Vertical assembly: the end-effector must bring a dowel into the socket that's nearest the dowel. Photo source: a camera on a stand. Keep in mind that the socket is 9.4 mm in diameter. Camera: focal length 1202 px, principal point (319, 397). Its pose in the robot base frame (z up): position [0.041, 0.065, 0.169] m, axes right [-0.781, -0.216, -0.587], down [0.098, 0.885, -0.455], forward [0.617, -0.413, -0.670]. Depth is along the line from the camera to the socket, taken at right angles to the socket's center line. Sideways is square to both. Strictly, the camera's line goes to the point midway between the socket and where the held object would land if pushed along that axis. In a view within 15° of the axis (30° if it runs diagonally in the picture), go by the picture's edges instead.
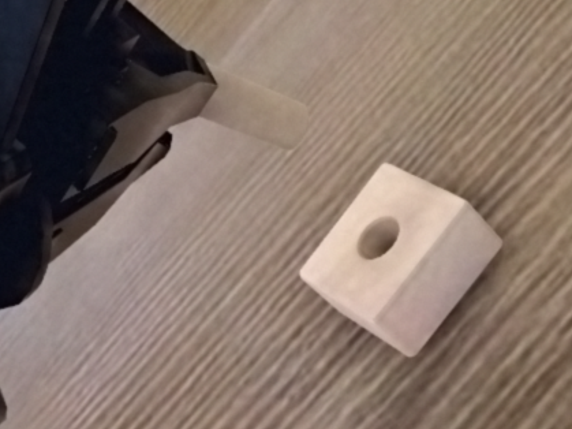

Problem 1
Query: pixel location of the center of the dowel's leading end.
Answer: (294, 127)

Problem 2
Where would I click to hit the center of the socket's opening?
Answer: (377, 236)

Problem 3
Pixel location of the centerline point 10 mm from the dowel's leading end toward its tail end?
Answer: (249, 108)

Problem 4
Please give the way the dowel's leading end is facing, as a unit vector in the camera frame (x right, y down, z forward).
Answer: [0.81, 0.21, 0.56]

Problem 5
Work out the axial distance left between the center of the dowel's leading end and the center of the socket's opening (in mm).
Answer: 32

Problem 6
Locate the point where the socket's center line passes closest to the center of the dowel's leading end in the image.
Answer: (280, 141)

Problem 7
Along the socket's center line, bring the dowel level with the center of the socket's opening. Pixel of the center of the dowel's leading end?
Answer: (390, 224)

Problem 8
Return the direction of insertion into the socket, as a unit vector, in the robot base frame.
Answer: [0.00, 0.00, -1.00]

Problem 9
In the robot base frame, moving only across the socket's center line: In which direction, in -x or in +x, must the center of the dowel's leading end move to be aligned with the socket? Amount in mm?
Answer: 3 mm +x

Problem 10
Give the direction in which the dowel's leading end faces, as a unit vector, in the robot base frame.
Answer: [-0.27, -0.22, -0.94]

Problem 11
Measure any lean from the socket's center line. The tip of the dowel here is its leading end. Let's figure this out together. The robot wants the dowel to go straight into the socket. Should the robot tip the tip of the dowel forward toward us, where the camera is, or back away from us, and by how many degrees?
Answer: Back away from us, 2 degrees.

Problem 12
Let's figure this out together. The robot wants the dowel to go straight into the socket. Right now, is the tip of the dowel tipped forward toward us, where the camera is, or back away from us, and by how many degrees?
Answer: Forward toward us, 2 degrees.

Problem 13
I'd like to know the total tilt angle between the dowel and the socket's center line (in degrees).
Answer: 20

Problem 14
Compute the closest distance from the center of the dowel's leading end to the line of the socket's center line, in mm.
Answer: 4
